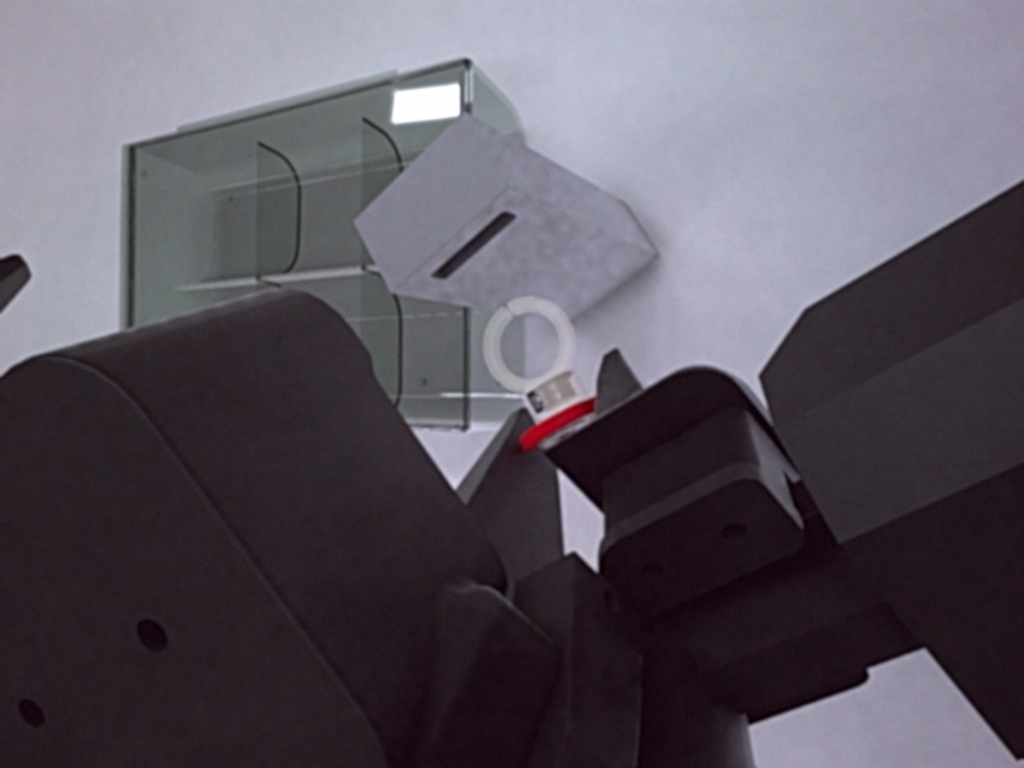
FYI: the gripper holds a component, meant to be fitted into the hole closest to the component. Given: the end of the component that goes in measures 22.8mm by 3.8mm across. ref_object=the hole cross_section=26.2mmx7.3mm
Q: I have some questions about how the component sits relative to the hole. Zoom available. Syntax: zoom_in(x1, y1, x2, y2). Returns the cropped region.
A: zoom_in(350, 200, 670, 520)
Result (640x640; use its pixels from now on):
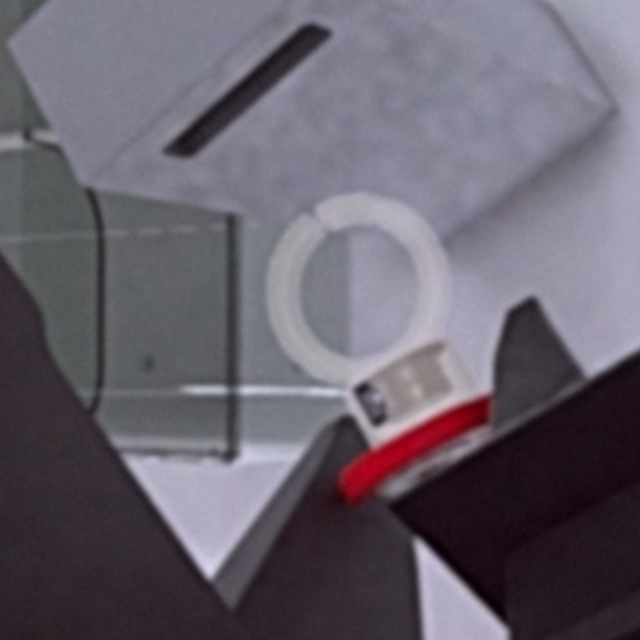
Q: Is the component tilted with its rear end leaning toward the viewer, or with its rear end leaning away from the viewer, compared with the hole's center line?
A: Away
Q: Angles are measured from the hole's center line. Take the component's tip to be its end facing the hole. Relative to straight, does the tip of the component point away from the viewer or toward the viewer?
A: toward
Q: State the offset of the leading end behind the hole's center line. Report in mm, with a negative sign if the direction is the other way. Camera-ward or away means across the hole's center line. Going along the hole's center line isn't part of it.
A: 0
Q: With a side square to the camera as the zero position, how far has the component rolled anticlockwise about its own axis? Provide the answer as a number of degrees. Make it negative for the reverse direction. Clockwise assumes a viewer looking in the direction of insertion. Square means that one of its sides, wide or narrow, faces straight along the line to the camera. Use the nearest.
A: 18
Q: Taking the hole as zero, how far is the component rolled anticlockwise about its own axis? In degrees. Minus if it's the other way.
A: -6
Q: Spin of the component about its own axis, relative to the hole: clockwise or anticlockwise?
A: Clockwise
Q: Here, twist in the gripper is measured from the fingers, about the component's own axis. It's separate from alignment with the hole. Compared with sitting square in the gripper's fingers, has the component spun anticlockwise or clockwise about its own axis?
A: Clockwise
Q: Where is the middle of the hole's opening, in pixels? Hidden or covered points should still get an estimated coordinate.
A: (246, 93)
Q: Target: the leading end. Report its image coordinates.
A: (313, 210)
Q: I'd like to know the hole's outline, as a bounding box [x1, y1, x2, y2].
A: [156, 19, 337, 160]
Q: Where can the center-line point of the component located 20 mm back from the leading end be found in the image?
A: (391, 353)
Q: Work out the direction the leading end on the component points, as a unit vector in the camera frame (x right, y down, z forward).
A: [-0.47, -0.86, 0.20]
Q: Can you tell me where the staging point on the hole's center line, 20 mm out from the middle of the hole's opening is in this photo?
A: (321, 224)
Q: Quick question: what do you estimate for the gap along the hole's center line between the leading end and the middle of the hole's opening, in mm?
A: 18
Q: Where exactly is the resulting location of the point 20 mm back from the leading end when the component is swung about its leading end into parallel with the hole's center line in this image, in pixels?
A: (392, 349)
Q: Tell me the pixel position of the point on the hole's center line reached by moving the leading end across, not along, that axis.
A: (313, 210)
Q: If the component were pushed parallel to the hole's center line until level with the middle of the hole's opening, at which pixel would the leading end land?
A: (246, 93)
